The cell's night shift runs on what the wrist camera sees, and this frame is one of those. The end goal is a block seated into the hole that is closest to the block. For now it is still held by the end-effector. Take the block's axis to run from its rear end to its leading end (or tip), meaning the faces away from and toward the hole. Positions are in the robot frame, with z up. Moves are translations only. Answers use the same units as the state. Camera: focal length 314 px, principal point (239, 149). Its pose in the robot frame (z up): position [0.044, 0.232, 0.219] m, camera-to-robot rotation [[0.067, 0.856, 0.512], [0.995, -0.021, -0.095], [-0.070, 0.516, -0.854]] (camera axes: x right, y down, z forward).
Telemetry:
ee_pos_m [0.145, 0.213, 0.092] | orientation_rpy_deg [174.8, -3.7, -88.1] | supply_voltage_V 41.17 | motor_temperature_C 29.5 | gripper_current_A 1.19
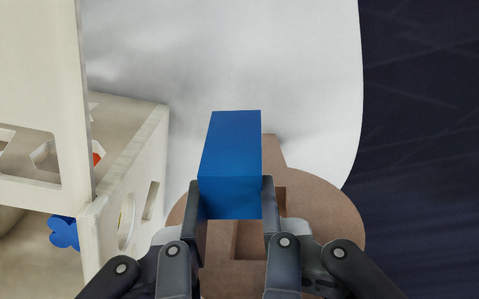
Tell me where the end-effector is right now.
[0.145, 0.213, 0.092]
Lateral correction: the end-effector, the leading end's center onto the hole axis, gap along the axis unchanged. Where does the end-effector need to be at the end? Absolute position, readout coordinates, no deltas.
[0.145, 0.226, 0.093]
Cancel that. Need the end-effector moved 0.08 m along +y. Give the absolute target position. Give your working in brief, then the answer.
Now at [0.145, 0.213, 0.092]
Move by [0.000, 0.080, 0.000]
x: 0.145 + 0.000 = 0.145
y: 0.213 + 0.080 = 0.293
z: 0.092 + 0.000 = 0.092
Answer: [0.145, 0.293, 0.092]
